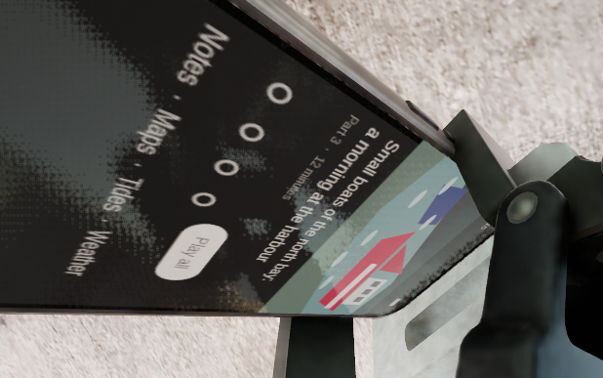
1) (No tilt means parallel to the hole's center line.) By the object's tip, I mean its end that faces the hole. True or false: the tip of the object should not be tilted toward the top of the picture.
True
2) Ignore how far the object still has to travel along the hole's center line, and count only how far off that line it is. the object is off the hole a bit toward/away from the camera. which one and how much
toward, 1.8 mm
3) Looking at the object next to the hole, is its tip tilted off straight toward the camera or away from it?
Its tip is tilted off away from the camera.
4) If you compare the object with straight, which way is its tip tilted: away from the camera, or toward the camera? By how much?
Away from the camera, 20.0 degrees
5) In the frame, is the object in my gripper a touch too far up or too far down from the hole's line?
up
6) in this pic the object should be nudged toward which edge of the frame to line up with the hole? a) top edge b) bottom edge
b
